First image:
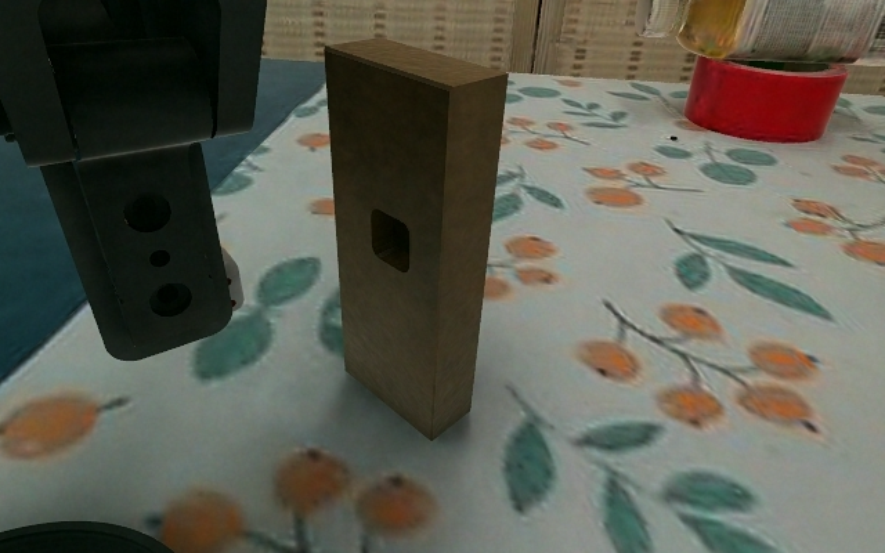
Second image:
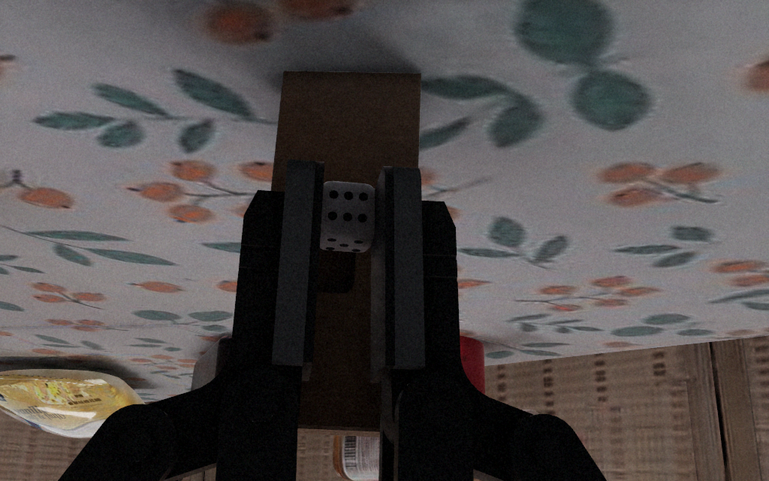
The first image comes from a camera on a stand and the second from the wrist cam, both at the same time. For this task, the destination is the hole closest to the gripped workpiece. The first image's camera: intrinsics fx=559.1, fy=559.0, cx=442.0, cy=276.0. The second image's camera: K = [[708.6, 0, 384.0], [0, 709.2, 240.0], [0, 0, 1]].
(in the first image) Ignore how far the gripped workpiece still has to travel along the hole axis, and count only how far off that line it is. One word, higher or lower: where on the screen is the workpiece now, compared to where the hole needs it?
higher
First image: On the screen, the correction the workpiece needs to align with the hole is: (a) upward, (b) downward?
(b) downward
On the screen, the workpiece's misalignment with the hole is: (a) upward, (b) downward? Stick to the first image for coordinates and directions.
(a) upward
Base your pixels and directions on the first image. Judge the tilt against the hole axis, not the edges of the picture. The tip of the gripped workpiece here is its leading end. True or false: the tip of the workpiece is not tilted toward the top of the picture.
True
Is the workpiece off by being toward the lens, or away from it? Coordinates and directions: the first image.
Away from the lens, 4.3 mm.
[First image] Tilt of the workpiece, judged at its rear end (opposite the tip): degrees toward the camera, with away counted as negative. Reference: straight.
-8°
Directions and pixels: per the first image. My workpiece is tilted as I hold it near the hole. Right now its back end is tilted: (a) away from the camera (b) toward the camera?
a
